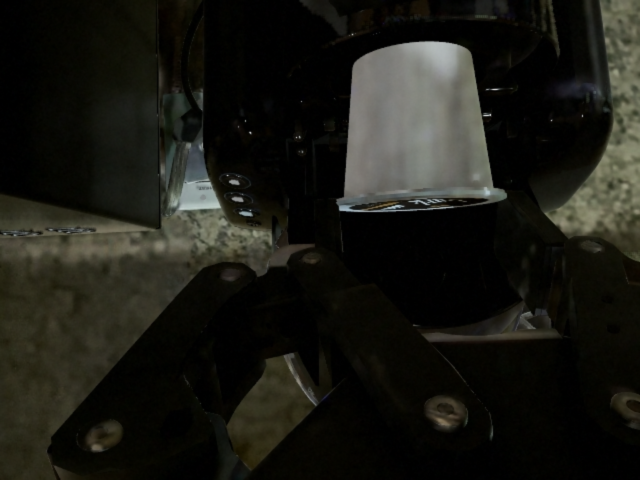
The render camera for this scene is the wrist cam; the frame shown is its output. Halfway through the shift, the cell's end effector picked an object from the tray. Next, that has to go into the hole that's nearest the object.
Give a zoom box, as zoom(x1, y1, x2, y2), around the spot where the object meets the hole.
zoom(210, 0, 540, 330)
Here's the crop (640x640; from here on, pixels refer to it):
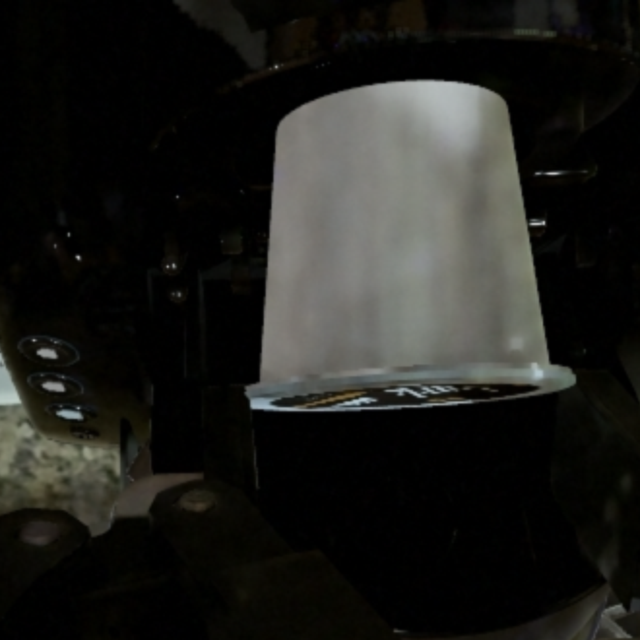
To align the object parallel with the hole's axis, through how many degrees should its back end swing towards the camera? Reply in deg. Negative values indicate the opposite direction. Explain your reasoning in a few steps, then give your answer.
If it were straight, the object would be seen about 69° from end-on
It's seen about 72° from end-on
Its back end leans 72 - 69 = 3° away from the camera, so its leading end points towards the camera
So: 3
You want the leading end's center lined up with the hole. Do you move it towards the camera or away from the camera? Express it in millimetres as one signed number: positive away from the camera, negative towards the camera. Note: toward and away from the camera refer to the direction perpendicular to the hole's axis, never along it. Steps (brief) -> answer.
Leading end at (389, 124), hole at (403, 161)
Gap along the axis ≈ 4.3 mm
Pushed straight in, it lands at (388, 98)
Its miss has a component of 64.1 px towards the camera
Scale that way ≈ 2.17 px/mm
Offset = 64.1 / 2.17 = 29.5 mm
So: 29.5
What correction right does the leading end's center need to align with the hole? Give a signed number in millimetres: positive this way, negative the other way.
1.8
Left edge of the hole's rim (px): (277, 176)
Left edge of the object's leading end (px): (276, 137)
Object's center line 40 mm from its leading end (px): (402, 377)
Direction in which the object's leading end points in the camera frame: [-0.05, -1.00, 0.02]
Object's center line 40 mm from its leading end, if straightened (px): (405, 375)
